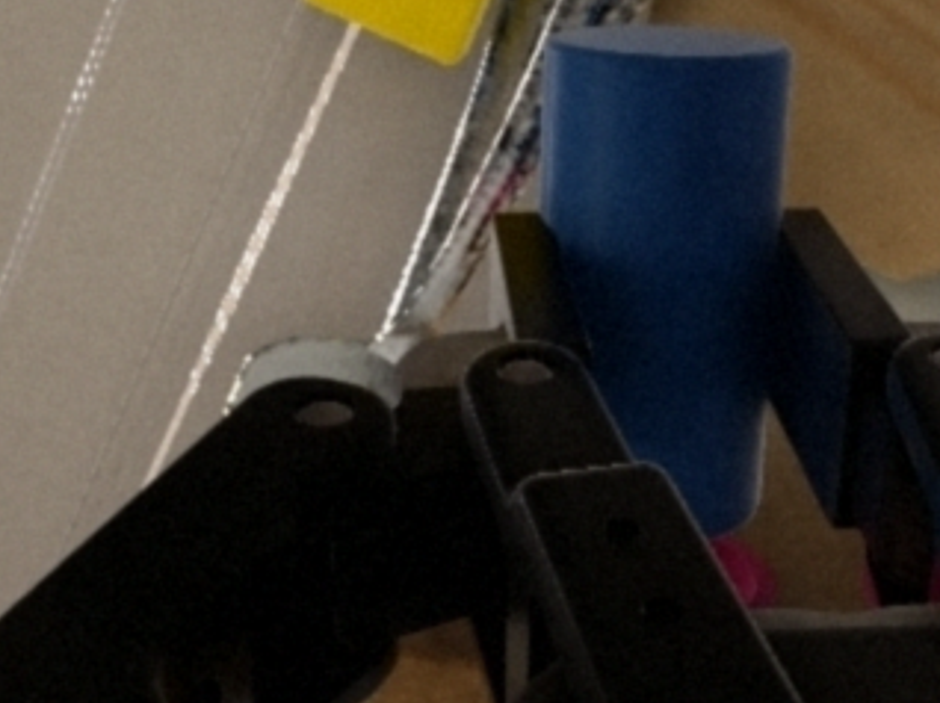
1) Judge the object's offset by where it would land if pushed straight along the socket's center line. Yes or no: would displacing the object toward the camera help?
No
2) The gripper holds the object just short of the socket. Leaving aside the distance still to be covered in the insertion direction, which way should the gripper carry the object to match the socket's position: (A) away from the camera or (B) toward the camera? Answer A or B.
A
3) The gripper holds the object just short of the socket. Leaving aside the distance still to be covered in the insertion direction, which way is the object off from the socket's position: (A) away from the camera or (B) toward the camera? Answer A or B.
B
